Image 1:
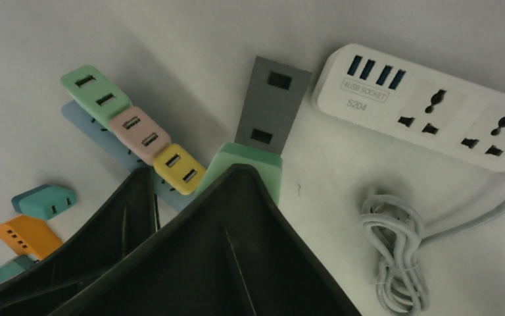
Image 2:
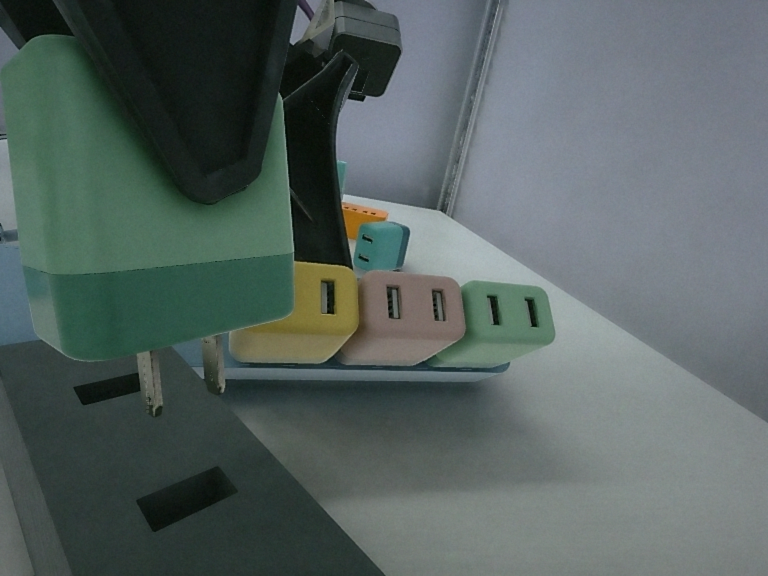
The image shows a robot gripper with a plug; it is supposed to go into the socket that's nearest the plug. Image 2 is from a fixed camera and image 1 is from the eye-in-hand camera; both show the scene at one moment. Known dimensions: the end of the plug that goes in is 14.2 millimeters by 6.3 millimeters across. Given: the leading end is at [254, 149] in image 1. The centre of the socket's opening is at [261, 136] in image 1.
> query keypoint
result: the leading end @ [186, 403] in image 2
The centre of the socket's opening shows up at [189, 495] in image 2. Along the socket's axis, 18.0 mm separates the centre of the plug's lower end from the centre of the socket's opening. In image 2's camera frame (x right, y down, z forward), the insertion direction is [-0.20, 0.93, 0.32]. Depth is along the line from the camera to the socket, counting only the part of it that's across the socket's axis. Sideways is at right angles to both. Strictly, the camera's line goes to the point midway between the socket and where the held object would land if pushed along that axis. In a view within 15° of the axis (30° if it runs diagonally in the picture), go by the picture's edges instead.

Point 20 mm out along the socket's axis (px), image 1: [258, 143]
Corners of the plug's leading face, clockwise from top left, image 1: [246, 144], [264, 149], [262, 154], [245, 150]
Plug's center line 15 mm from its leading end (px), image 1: [250, 161]
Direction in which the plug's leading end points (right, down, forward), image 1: [0.19, -0.59, 0.79]
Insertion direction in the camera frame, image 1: [0.15, -0.37, 0.92]
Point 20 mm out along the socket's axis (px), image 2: [195, 413]
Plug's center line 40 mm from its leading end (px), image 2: [167, 200]
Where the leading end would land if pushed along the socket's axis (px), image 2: [181, 474]
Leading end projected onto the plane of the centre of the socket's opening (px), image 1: [257, 142]
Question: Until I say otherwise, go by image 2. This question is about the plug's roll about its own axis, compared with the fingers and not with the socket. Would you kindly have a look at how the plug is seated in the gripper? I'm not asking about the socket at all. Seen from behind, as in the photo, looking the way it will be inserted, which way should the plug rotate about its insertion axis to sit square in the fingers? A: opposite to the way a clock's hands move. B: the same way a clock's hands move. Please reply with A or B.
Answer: B
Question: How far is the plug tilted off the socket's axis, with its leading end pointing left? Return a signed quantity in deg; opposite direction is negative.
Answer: -8
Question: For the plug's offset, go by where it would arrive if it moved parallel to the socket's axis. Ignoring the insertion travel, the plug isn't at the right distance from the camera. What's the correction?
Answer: Bring it closer to the camera.
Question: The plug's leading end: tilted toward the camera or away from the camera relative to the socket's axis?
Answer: Toward
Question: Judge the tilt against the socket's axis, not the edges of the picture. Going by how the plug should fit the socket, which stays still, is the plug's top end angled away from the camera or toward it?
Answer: The top end is angled 12 degrees away from the camera.
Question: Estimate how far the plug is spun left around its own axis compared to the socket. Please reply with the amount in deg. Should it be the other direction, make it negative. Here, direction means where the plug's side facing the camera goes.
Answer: -3
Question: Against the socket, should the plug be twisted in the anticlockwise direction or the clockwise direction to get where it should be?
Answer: clockwise
